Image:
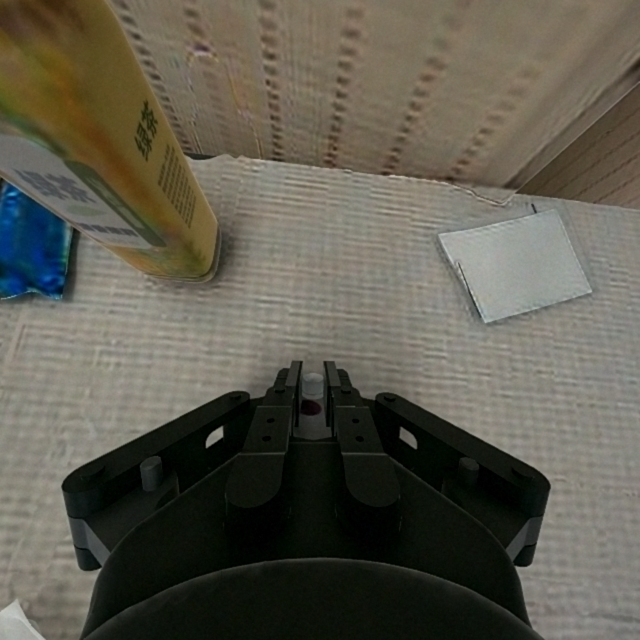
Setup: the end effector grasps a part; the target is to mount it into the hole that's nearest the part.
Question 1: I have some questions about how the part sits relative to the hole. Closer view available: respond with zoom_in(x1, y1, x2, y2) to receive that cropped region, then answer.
zoom_in(270, 330, 370, 430)
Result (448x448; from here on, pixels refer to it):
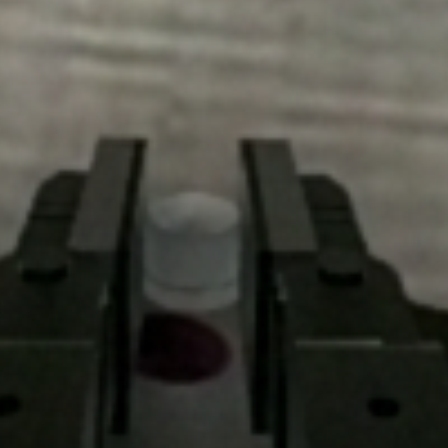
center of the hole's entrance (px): (170, 346)
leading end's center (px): (192, 283)
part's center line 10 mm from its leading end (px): (194, 216)
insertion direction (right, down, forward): [-0.15, 0.95, 0.26]
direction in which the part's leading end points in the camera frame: [-0.03, 0.97, 0.25]
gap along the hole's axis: 10 mm
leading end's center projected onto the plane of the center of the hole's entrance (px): (182, 345)
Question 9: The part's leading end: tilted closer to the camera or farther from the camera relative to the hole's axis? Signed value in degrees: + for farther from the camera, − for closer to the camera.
-1
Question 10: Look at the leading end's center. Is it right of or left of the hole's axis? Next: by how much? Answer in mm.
2 mm right
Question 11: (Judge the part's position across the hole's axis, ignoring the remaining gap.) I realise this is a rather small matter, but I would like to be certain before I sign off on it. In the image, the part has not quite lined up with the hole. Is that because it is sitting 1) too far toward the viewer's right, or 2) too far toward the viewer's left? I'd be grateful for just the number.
1
